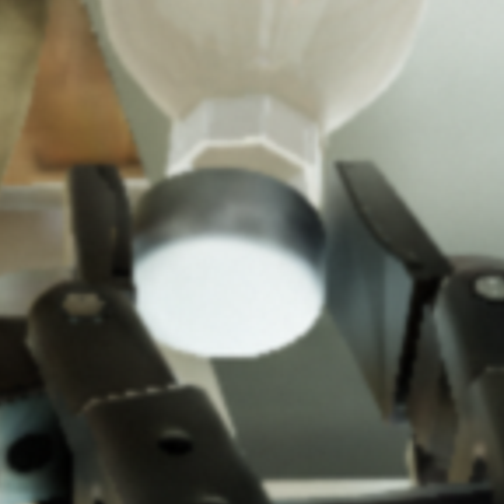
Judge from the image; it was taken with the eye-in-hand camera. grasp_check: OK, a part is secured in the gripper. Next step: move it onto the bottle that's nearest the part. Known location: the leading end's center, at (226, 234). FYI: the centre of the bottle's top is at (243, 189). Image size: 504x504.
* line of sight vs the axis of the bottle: 49 deg
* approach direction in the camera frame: [0.22, -0.74, 0.64]
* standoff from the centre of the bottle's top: 9 mm
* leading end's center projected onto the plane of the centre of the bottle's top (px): (230, 189)
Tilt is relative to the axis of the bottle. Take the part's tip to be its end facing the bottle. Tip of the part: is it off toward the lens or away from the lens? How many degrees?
Away from the lens, 3°
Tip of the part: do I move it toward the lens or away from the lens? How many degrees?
Toward the lens, 3°
